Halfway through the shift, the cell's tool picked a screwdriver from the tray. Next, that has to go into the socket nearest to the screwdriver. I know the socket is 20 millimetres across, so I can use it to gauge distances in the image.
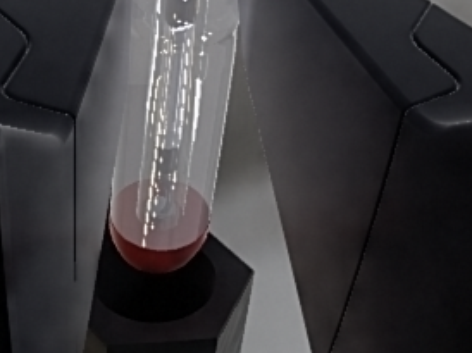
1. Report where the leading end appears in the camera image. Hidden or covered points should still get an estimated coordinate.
[156, 246]
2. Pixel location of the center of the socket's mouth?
[153, 276]
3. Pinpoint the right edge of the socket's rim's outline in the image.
[216, 279]
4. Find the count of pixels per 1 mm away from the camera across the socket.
4.4
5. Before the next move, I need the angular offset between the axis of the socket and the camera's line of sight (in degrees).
42
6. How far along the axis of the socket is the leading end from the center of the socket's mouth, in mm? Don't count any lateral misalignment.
6.9 mm
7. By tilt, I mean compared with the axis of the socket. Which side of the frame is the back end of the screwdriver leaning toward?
Right
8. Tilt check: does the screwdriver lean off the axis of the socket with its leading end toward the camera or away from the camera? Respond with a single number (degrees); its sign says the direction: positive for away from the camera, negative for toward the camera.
5
